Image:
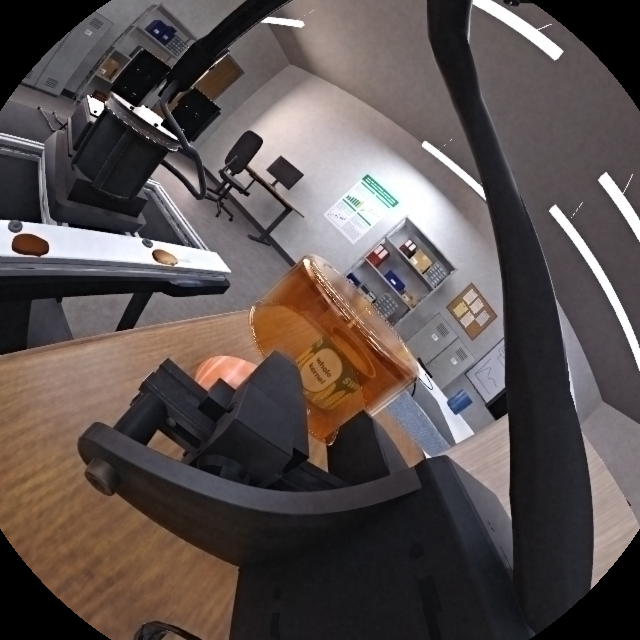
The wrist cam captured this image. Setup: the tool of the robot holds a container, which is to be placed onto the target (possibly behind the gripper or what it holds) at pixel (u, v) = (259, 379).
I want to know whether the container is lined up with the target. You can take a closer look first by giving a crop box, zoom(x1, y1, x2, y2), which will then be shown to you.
zoom(170, 250, 410, 490)
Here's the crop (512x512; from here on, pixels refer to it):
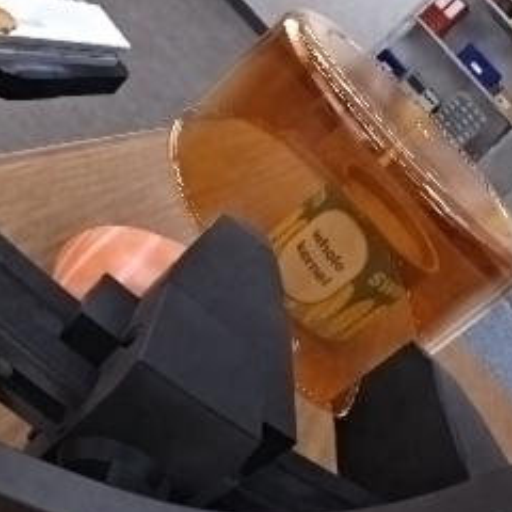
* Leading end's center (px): (306, 234)
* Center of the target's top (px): (191, 275)
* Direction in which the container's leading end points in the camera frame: [-0.70, 0.66, 0.28]
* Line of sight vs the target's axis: 57°
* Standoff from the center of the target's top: 34.8 mm
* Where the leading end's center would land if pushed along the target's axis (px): (216, 311)
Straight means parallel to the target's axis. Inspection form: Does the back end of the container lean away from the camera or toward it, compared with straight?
The back end leans 2° toward the camera.
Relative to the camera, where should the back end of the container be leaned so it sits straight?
Away from the camera
